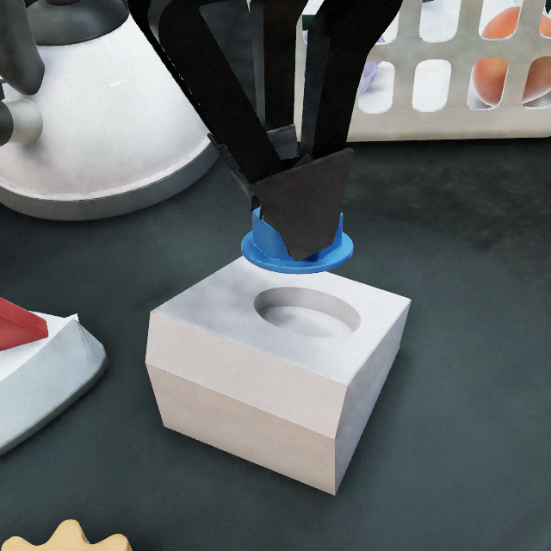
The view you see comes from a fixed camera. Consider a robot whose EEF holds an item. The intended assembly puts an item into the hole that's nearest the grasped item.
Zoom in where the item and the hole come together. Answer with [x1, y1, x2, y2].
[100, 180, 380, 460]
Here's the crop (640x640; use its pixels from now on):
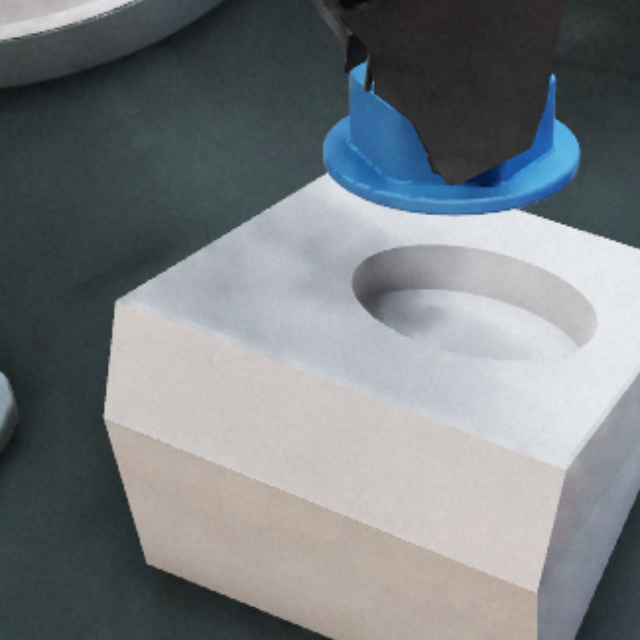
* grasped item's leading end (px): [450, 159]
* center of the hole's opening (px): [474, 298]
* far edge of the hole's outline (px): [482, 249]
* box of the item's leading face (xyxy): [323, 109, 578, 218]
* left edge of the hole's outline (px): [352, 274]
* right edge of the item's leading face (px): [579, 166]
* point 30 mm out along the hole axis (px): [514, 100]
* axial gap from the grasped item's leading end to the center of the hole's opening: 21.5 mm
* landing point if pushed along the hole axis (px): [424, 301]

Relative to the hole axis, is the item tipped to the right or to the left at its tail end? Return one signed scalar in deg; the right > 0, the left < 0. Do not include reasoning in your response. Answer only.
-9

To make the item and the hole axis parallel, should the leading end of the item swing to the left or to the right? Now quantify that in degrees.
9° left

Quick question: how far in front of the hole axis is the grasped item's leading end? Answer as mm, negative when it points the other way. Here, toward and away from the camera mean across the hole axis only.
4.0

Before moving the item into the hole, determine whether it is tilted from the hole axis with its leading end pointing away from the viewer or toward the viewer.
away
